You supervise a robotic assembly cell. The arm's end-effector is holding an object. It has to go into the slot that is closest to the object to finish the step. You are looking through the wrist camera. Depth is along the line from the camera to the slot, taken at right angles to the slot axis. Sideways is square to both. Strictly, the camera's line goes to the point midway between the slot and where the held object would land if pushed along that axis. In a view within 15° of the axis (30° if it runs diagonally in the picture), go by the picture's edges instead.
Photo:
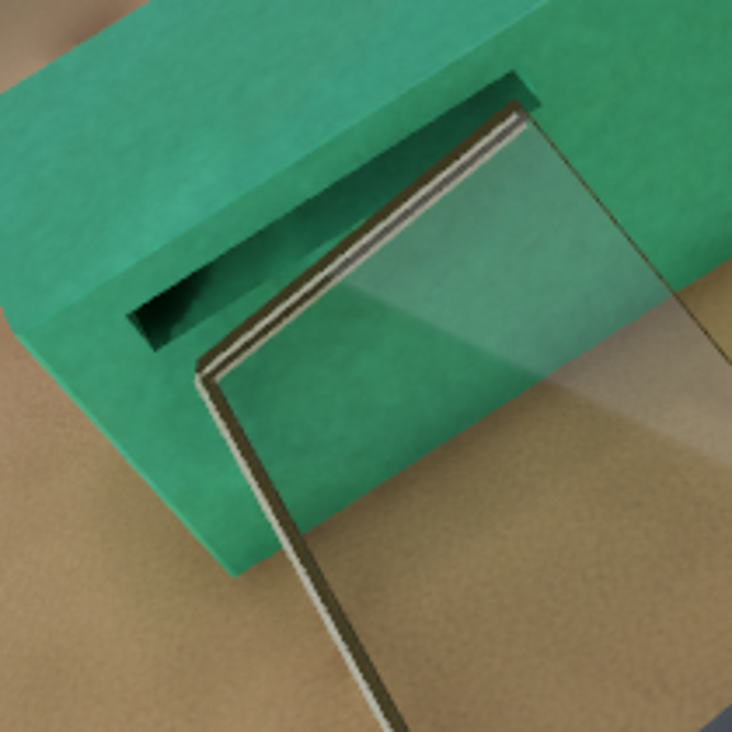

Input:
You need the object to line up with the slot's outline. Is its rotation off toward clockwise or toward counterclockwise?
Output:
It's off toward counterclockwise.

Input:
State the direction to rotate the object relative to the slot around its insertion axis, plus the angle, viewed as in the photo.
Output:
clockwise, 11°

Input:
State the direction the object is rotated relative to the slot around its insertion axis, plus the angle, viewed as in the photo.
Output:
counterclockwise, 11°

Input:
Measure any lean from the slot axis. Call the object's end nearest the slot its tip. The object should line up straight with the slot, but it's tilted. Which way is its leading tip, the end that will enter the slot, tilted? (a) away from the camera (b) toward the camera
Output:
b
